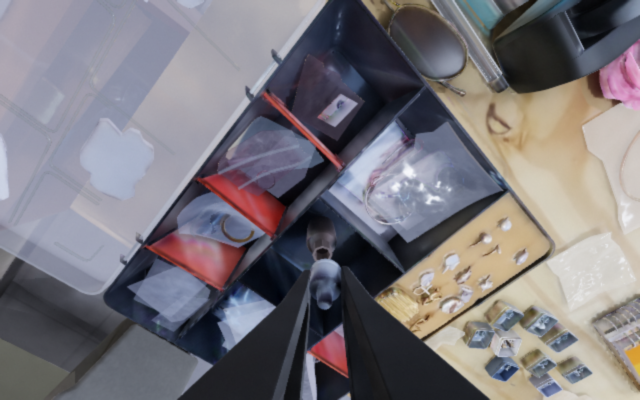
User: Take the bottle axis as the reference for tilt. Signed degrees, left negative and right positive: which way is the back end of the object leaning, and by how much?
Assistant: -4°
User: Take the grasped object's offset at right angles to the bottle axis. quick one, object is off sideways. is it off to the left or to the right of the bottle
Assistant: to the right
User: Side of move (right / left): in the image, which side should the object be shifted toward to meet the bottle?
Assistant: Left
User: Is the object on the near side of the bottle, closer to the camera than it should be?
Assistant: Yes
